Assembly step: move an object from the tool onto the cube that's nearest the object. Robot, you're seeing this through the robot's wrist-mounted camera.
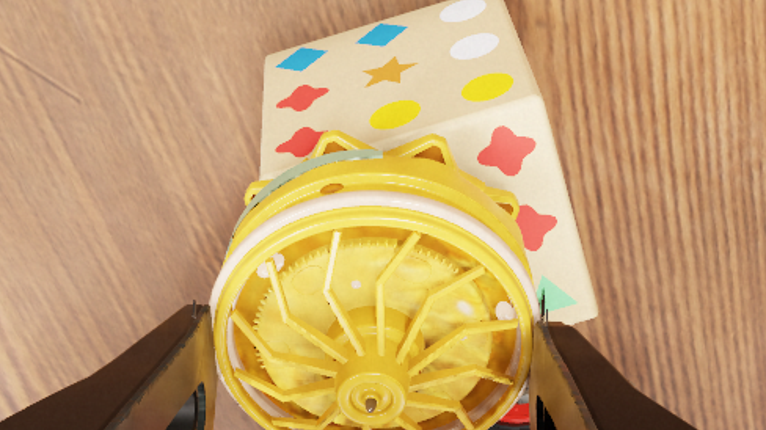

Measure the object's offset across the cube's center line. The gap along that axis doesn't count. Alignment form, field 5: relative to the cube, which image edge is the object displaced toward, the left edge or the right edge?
Left edge

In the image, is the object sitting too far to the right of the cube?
No

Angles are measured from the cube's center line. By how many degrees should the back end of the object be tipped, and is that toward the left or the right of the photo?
6.3°, toward the right.

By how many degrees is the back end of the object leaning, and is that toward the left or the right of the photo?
6.3°, toward the left.

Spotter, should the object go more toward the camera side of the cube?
No

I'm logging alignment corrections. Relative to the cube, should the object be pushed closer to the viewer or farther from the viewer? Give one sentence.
It should be pushed farther from the viewer.
